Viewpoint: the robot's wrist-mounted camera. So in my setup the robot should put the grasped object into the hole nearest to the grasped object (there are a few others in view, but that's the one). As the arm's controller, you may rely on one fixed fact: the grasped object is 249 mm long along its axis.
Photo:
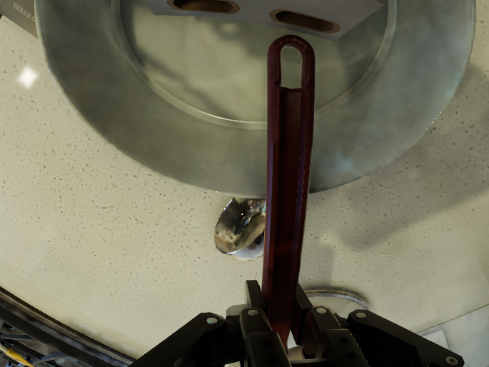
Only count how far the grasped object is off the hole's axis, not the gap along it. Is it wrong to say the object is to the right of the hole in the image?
Yes
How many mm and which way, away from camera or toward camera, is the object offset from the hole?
11.0 mm away from the camera.
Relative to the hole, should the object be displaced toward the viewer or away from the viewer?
Toward the viewer
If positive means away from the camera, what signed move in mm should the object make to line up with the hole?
-11.0 mm
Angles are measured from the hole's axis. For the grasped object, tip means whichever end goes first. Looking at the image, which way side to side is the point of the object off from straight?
Left
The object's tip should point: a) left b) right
b
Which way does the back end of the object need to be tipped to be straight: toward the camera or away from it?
The back end needs to be tipped toward the camera.
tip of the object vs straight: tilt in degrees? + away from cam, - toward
-3°
